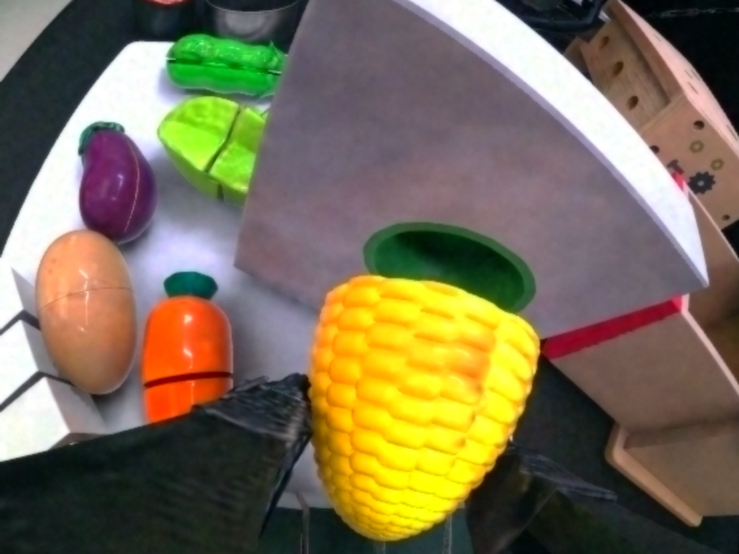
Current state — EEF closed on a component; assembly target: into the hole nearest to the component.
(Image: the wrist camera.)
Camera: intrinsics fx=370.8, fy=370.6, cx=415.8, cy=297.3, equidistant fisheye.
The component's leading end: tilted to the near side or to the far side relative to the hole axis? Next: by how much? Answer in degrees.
1° to the far side
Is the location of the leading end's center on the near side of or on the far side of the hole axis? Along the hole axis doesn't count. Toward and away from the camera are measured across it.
near side
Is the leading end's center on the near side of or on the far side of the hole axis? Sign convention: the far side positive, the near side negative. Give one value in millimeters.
-22
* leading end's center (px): (430, 334)
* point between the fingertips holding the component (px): (393, 416)
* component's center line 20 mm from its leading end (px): (402, 437)
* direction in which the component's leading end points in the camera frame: [0.25, -0.85, 0.46]
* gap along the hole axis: 26 mm
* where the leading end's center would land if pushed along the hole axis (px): (458, 229)
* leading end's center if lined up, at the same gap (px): (422, 367)
